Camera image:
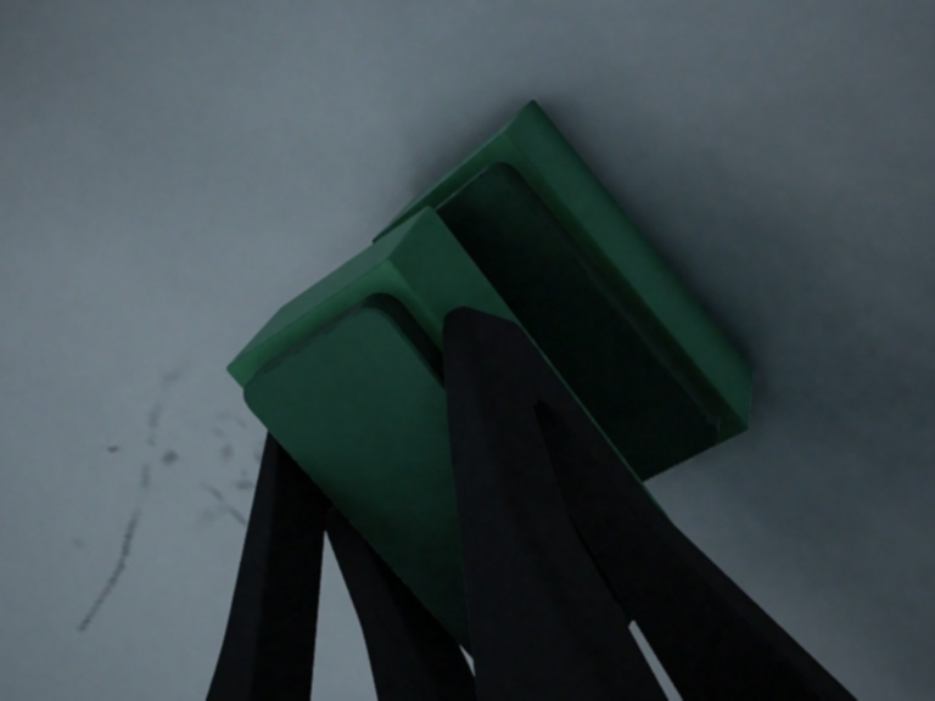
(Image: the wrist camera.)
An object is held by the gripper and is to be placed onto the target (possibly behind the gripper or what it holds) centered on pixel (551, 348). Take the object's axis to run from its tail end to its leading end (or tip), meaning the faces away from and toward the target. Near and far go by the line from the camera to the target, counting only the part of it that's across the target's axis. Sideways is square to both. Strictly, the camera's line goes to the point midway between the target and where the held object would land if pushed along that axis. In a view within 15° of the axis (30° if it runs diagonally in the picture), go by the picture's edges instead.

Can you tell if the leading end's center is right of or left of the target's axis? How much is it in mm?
Left, 5.8 mm

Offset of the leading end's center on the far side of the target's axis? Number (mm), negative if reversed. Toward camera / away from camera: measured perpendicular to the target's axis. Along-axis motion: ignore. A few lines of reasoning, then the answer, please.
Leading end at (478, 416), target at (551, 348)
Gap along the axis ≈ 13.6 mm
Pushed straight on, it lands at (500, 373)
Its miss has a component of 44.2 px away from the camera
Scale that way ≈ 5.01 px/mm
Offset = 44.2 / 5.01 = 8.8 mm
Final answer: +8.8

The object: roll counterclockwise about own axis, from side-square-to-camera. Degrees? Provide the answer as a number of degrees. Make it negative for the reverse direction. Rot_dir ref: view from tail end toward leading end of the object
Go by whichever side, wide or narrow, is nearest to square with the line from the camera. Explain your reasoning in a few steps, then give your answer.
Across its leading end, its midline runs from (350, 258) to (592, 557)
Square to the camera, that would run from (293, 339) to (665, 495)
So it's rolled about 34° clockwise
Final answer: -34

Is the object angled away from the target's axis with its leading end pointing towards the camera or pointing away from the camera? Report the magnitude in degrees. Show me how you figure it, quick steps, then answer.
Leading end at (478, 416)
20 mm back along its center line: (445, 493)
If it were straight, that would be at (438, 494)
The difference has a component of 3.7 px towards the camera
At about 5.3 px/mm, that's 3.7 / 5.3 = 0.7 mm
Its tail end leans asin(0.7 / 20) = 2° that way, so its leading end points away from the camera
Final answer: Away, 2°

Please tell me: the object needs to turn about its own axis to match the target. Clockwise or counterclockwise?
Counterclockwise

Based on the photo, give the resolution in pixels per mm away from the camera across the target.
5.2

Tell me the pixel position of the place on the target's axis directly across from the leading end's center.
(532, 391)
